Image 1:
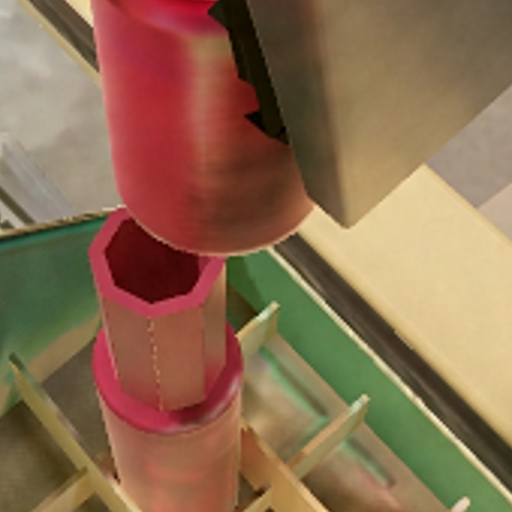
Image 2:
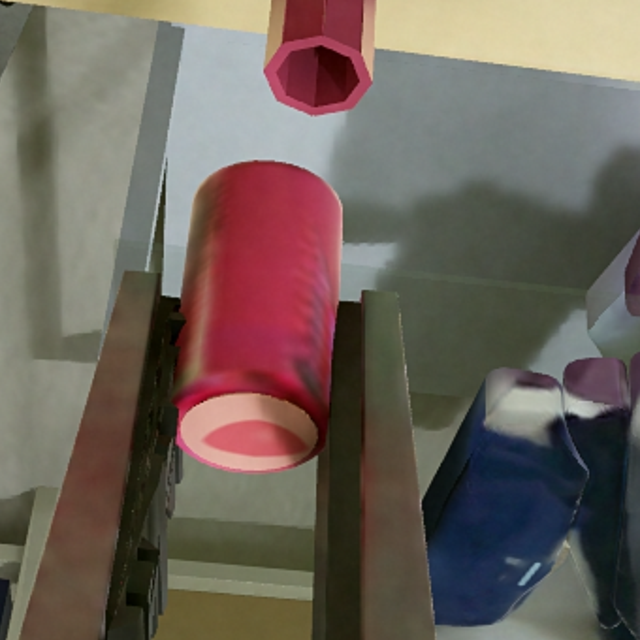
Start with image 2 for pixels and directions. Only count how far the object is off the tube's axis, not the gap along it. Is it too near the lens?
No
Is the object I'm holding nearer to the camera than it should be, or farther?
It's farther than it should be.
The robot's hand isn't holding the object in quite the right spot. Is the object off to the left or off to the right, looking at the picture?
It's off to the left.
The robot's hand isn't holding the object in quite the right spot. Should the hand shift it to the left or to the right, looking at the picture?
It should shift it to the right.
